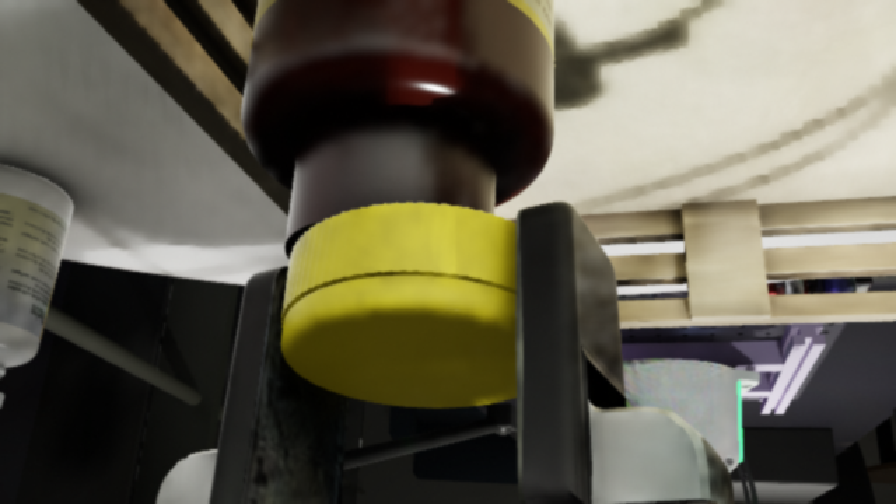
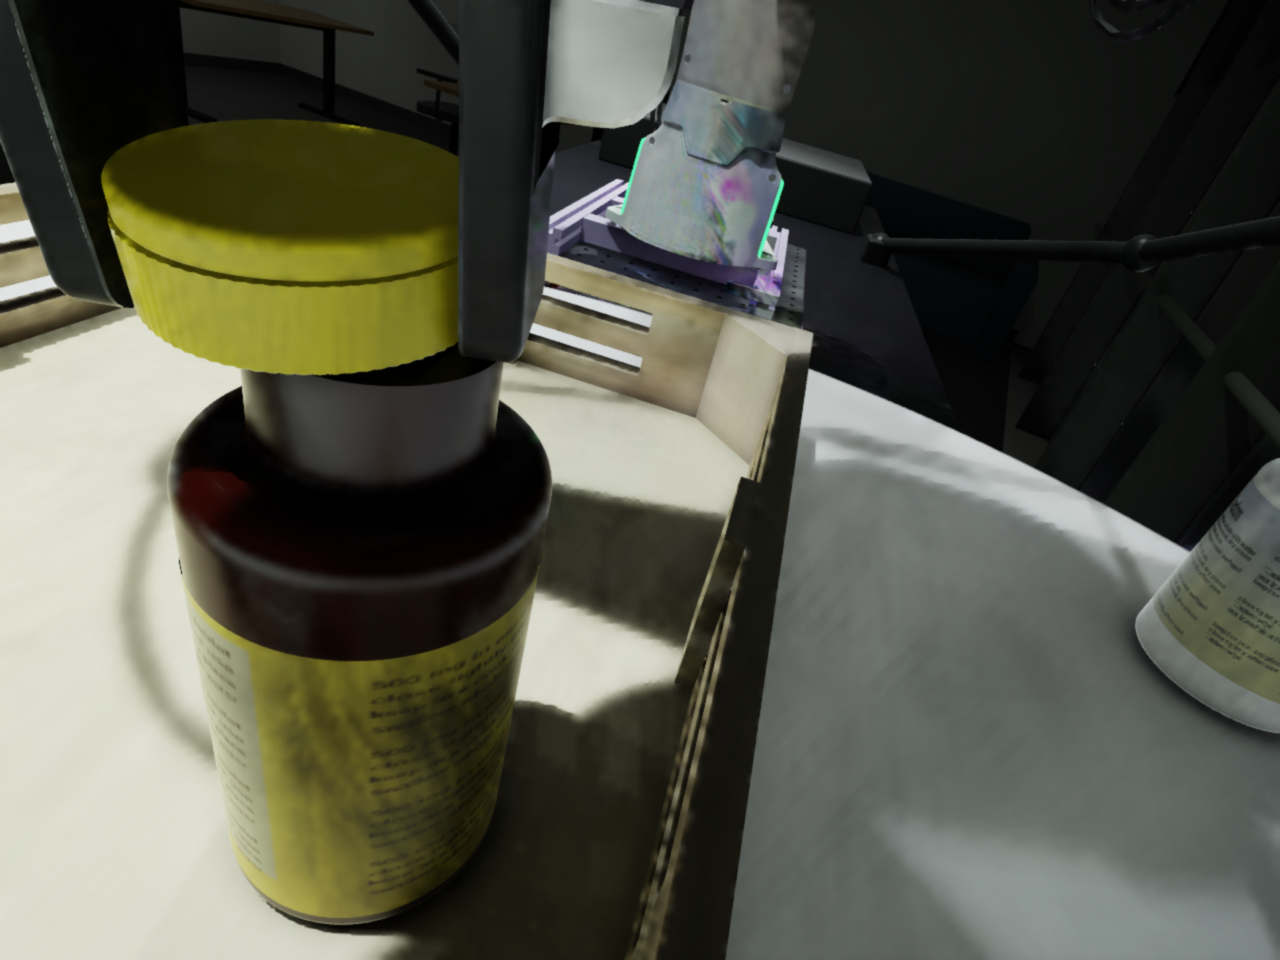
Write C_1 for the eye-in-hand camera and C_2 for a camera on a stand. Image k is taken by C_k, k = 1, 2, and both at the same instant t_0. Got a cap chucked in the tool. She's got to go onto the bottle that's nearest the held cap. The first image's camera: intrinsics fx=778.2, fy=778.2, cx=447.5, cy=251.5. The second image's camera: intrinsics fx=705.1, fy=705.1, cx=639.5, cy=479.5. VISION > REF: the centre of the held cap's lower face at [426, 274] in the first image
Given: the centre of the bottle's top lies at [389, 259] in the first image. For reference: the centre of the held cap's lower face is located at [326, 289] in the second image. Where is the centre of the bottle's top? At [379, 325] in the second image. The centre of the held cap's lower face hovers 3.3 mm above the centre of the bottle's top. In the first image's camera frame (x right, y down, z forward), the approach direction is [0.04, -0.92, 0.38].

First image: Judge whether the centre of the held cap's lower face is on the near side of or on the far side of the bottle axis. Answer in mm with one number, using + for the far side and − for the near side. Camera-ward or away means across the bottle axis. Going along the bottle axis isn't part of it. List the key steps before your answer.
The first image: leading end at [426, 274], bottle at [389, 259]
The second image: leading end at [326, 289], bottle at [379, 325]
Let g be the gap along the axis, d the offset away from the first image's camera, and s the offset to the right in the first image
s ≈ 5.6 mm
In the first image it looks 1.8 mm out along the axis: 0.93 g + 0.37 d - 0.01 s = 1.8
In the second image it looks -6.2 mm across the axis (right is positive): 0.75 d - 0.66 s = -6.2
Solving: g = 3.3 mm, d = -3.3 mm
So: -3.3
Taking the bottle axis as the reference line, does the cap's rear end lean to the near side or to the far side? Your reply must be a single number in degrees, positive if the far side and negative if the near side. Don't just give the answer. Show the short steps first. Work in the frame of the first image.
If it were straight, the cap would be seen about 69° from end-on
It's seen about 62° from end-on
Its rear end leans 69 - 62 = 7° to the near side, so its leading end points to the far side
So: -7
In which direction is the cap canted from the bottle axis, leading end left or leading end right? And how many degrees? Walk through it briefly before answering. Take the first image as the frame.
Leading end at [426, 274]
10 mm back along its center line: [422, 336]
If it were straight, that would be at [422, 339]
The difference has a component of 0.3 px left
At about 6.96 px/mm, that's 0.3 / 6.96 = 0.0 mm
Its rear end leans asin(0.0 / 10) = 0° that way
So: 0°
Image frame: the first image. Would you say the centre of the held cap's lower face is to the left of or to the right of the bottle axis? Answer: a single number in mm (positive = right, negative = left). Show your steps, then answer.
Leading end at [426, 274], bottle at [389, 259]
Gap along the axis ≈ 3.3 mm
Pushed straight on, it lands at [427, 254]
Its miss has a component of 36.9 px right
Scale that way ≈ 6.56 px/mm
Offset = 36.9 / 6.56 = 5.6 mm
So: 5.6
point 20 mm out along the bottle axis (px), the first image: [380, 387]
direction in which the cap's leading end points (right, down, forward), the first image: [0.04, -0.87, 0.49]
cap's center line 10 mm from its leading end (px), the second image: [315, 208]
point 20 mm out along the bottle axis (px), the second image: [381, 160]
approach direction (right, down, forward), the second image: [-0.22, 0.81, 0.54]
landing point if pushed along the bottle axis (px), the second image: [327, 314]
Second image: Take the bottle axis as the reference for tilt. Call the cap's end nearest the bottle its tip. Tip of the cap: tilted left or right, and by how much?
Right by 5°
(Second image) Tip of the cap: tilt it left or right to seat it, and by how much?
Left by 5°
